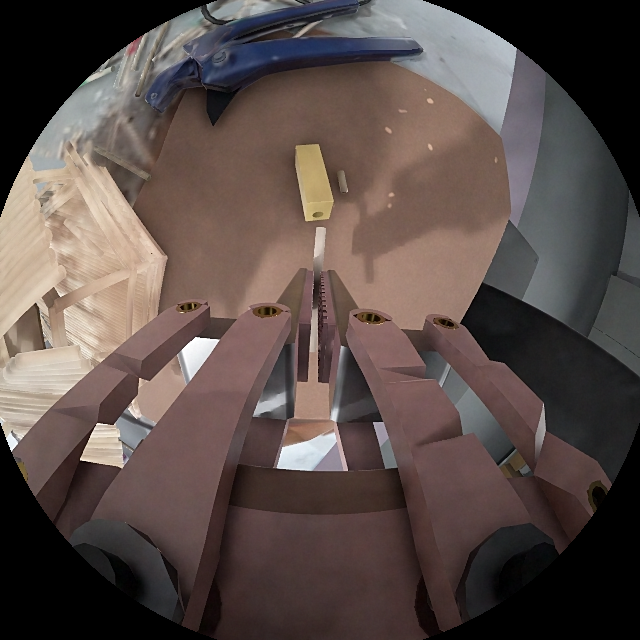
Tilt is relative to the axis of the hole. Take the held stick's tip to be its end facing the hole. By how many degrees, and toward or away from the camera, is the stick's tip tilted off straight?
11 degrees, toward the camera.

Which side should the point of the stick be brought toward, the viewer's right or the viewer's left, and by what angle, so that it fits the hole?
The viewer's left, 15°

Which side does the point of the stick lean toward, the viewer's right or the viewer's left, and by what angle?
The viewer's right, 15°

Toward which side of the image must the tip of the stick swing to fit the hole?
Left
